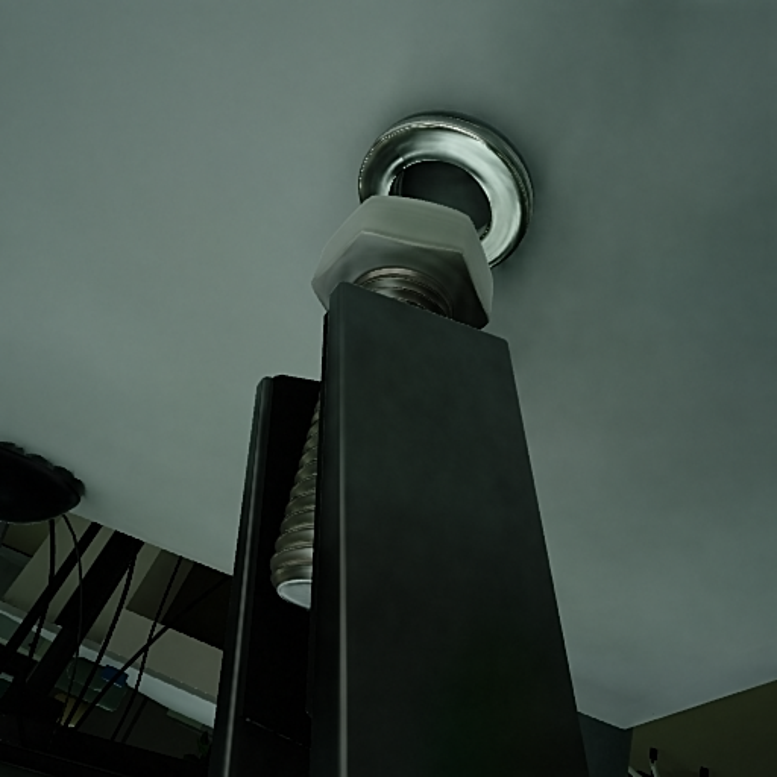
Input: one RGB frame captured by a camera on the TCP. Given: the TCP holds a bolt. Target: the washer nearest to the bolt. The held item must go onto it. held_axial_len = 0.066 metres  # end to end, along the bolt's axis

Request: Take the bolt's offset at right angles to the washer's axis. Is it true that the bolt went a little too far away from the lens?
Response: Yes
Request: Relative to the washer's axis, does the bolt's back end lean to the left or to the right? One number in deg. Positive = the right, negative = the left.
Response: 10
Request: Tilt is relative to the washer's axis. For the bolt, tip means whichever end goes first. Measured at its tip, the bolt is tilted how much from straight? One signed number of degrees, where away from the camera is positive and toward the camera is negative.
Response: +3°
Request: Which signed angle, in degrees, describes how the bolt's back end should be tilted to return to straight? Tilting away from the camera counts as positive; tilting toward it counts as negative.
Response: +3°
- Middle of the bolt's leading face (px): [409, 262]
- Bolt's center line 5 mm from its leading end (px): [405, 279]
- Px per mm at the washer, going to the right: 4.9
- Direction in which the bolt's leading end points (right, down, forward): [0.17, -0.79, 0.58]
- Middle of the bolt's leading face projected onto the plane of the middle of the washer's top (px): [433, 214]
